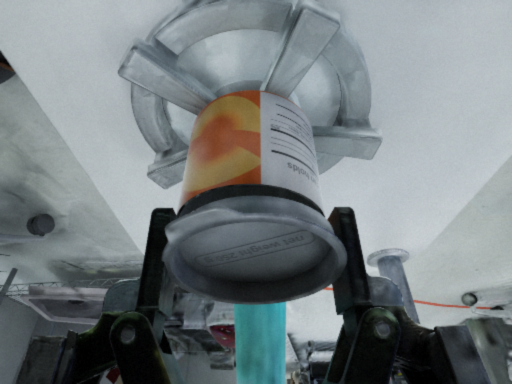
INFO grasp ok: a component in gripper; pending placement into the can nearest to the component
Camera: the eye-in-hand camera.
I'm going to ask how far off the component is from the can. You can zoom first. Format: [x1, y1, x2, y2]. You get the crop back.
[120, 80, 410, 370]
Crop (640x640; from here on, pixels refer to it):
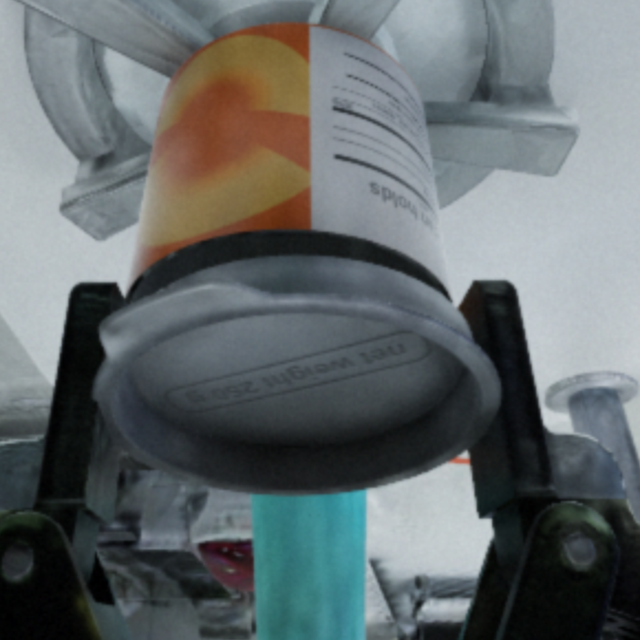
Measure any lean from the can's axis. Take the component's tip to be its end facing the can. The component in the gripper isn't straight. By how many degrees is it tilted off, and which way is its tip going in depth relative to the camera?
4°, tip away from the camera
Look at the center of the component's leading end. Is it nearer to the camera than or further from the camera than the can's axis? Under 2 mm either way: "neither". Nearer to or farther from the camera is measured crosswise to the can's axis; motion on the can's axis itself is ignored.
Nearer
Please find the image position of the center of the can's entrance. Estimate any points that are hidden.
(289, 328)
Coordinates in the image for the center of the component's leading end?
(296, 367)
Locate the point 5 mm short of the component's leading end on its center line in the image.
(296, 393)
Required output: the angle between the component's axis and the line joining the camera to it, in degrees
59°
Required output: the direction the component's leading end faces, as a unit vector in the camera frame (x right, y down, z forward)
[-0.01, -0.76, 0.66]
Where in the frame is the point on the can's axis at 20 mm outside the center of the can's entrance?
(287, 425)
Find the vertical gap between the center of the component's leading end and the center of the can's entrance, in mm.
14.0 mm
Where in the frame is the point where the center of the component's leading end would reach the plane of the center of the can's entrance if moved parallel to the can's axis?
(297, 299)
